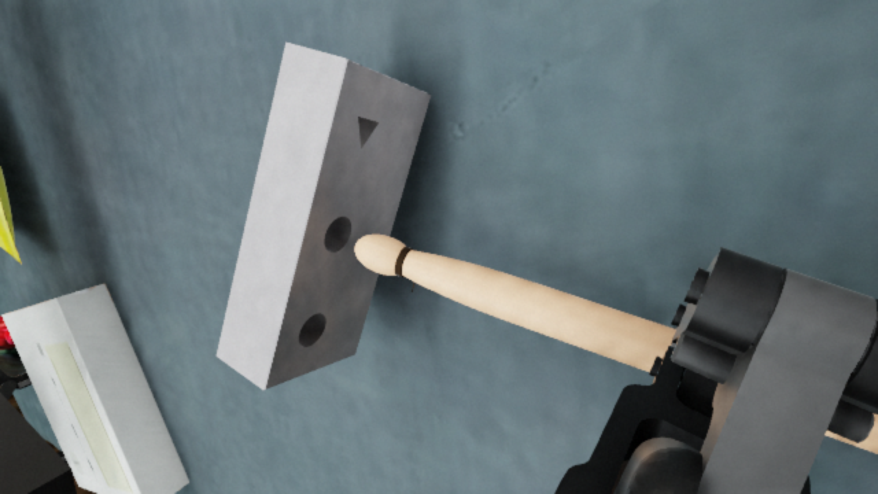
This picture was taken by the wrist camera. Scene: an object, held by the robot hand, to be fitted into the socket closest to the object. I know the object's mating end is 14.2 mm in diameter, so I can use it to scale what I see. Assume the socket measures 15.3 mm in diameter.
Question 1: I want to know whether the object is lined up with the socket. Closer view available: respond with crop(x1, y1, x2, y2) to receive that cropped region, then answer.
crop(280, 150, 490, 360)
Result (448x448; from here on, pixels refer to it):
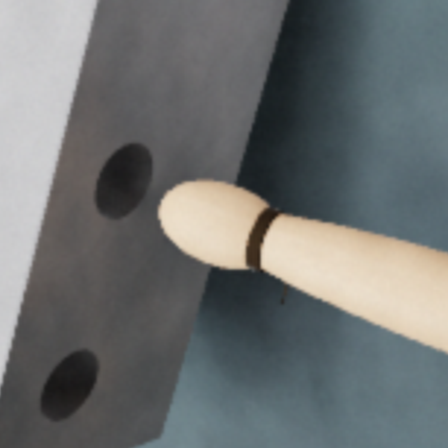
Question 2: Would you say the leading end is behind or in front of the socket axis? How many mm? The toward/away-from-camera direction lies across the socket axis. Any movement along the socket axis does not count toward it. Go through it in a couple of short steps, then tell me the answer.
Leading end at (163, 204), socket at (124, 181)
Gap along the axis ≈ 11.7 mm
Pushed straight in, it lands at (114, 181)
Its miss has a component of 8.9 px toward the viewer
Scale that way ≈ 3.3 px/mm
Offset = 8.9 / 3.3 = 2.7 mm
=> In front, 2.7 mm
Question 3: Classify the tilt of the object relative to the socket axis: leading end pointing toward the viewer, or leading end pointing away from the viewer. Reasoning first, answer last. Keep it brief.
If it were straight, the object would be seen about 56° from end-on
It's seen about 65° from end-on
Its rear end leans 65 - 56 = 9° away from the viewer, so its leading end points toward the viewer
=> Toward
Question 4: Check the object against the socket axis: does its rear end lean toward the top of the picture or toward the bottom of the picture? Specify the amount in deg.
Up, 6°
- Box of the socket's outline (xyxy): [94, 142, 152, 219]
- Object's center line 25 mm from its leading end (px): (289, 247)
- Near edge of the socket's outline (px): (101, 170)
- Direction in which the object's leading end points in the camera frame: [-0.91, -0.30, 0.28]
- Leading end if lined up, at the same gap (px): (172, 204)
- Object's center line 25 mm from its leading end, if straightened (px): (275, 258)
